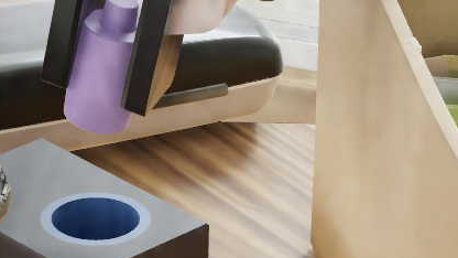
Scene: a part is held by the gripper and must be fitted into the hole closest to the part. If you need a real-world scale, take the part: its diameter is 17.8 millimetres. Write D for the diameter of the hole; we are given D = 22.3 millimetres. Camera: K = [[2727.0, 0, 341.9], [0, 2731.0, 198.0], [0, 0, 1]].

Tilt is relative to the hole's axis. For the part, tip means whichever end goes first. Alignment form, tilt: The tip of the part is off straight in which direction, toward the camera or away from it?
The tip is off straight by 3° away from the camera.
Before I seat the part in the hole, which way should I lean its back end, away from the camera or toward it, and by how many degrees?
Away from the camera, by 3 degrees.
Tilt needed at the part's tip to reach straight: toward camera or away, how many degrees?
Toward, 3°
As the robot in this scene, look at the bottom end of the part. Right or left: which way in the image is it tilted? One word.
left
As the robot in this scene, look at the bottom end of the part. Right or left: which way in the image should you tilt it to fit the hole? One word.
right
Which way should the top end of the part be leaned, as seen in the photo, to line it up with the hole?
Left
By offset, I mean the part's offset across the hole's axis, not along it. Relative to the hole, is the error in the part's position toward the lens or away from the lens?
Away from the lens
